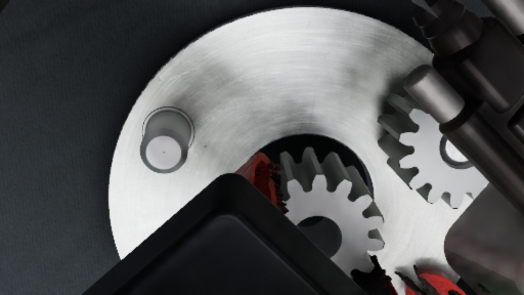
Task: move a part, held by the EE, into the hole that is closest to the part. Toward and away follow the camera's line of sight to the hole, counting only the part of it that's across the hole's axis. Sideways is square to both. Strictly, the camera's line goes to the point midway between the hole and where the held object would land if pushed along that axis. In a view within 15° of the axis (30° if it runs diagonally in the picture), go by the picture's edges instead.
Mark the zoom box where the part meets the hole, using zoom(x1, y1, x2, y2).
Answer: zoom(180, 45, 430, 295)
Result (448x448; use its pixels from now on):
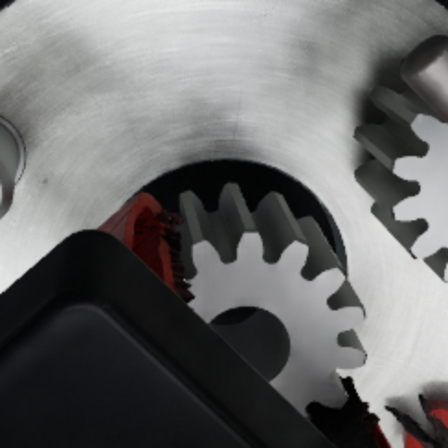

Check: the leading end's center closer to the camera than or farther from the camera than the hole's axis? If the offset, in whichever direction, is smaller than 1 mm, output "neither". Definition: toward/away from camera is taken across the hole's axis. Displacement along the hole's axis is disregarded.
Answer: Closer
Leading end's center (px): (225, 288)
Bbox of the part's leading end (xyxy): [114, 182, 335, 387]
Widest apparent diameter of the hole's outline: 254 px
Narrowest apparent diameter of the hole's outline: 235 px
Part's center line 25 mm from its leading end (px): (243, 346)
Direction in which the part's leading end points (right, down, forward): [-0.06, -0.30, 0.95]
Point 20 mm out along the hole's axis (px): (237, 321)
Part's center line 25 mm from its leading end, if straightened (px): (248, 341)
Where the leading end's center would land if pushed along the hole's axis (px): (218, 269)
